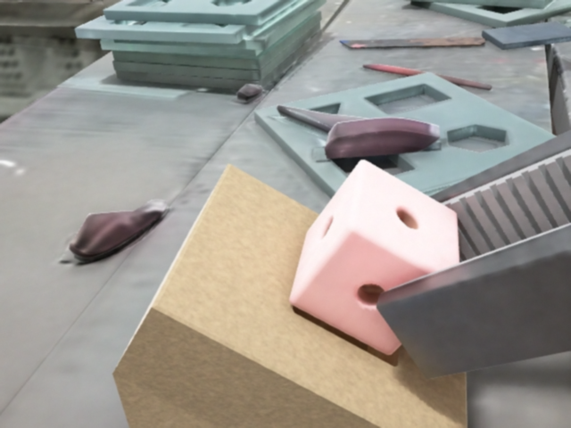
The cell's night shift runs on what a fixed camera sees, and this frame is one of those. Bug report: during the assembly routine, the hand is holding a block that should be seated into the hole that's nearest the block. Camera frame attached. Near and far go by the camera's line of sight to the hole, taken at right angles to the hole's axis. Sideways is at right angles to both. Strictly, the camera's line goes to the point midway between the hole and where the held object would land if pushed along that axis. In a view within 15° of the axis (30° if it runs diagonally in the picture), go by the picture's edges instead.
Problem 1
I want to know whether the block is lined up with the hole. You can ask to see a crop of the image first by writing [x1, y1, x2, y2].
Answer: [220, 138, 510, 428]
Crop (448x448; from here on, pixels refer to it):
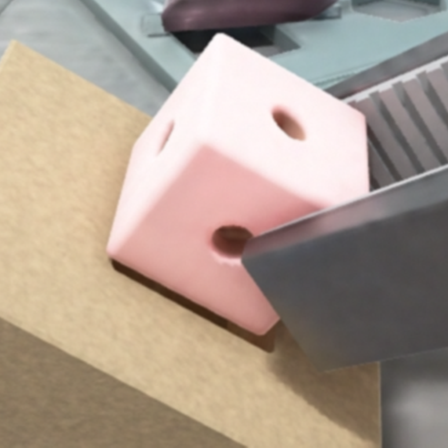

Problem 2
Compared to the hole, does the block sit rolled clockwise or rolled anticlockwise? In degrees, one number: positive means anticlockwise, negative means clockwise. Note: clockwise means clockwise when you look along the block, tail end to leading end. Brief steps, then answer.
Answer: Across its leading end, its midline runs from (118, 197) to (265, 277)
Matched to the hole, that would run from (118, 196) to (265, 278)
So it's rolled about 1° anticlockwise
Final answer: 1

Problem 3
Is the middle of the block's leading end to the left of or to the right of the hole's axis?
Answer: left

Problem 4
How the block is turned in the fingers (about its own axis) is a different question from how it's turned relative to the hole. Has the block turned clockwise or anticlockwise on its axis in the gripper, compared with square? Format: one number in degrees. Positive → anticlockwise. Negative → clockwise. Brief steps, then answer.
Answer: Across its leading end, its midline runs from (118, 197) to (265, 277)
Square in the fingers, that would run from (120, 190) to (264, 284)
So it's rolled about 8° anticlockwise
Final answer: 8

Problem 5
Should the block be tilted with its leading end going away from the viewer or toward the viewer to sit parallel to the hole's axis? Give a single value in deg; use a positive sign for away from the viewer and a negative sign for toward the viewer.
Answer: 1

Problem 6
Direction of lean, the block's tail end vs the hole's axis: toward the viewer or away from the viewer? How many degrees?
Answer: away, 1 degree

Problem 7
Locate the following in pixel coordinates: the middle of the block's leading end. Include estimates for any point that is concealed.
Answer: (192, 237)

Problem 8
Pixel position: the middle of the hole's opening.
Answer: (204, 248)

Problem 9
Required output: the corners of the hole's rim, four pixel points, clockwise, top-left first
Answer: (142, 152), (284, 231), (273, 356), (110, 267)

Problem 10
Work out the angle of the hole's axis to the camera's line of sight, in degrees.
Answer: 52 degrees

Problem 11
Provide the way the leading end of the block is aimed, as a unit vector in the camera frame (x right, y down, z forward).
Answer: [-0.46, 0.67, 0.58]

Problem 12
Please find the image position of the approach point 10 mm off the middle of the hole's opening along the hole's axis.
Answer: (235, 212)

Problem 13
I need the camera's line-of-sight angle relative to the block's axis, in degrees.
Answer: 52 degrees

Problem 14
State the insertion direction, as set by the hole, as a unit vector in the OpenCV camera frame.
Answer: [-0.46, 0.66, 0.59]

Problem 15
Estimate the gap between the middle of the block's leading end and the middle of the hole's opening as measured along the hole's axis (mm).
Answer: 0.3 mm

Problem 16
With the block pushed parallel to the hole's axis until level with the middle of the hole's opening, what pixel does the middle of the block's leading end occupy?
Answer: (192, 238)
